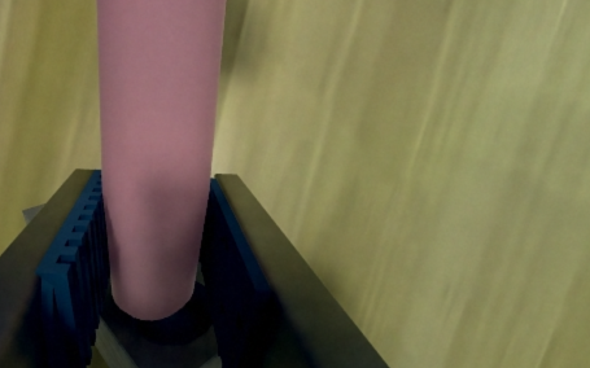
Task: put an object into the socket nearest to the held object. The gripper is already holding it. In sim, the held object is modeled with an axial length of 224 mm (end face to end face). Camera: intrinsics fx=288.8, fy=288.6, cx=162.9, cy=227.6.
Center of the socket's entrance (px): [173, 306]
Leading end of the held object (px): [153, 294]
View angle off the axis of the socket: 39.3°
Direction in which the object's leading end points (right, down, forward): [-0.03, 0.81, 0.58]
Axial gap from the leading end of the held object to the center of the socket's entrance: 3.5 mm
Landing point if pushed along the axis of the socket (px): [153, 302]

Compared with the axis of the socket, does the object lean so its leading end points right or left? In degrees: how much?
1.0° left

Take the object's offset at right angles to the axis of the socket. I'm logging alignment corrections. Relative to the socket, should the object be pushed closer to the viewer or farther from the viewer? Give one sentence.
It should be pushed closer to the viewer.
